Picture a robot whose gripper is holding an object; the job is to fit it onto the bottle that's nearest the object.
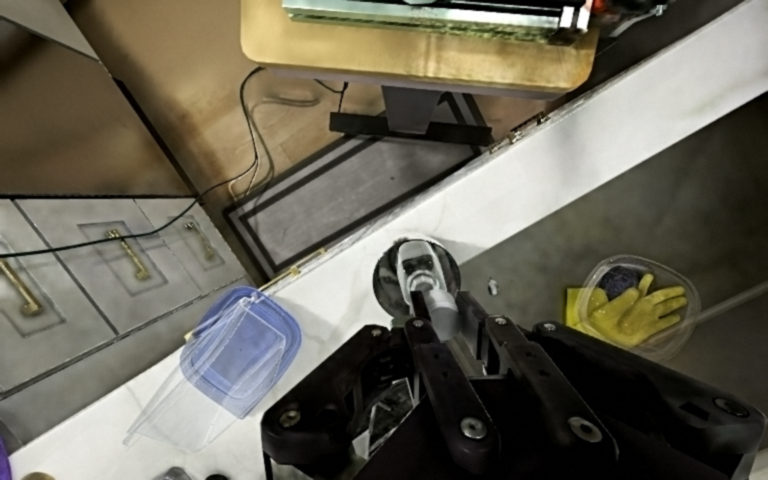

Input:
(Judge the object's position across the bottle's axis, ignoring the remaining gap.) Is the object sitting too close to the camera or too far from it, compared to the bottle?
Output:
Too far
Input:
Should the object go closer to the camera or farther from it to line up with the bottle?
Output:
Closer
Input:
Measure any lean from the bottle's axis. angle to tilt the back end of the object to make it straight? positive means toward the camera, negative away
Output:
+13°
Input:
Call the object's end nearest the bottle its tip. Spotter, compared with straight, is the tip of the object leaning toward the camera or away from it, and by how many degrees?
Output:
Toward the camera, 13°
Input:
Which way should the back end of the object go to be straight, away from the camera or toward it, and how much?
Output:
Toward the camera, 13 degrees.
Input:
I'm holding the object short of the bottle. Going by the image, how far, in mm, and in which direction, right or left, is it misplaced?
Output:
4.9 mm, right
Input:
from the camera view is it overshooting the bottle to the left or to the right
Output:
to the right
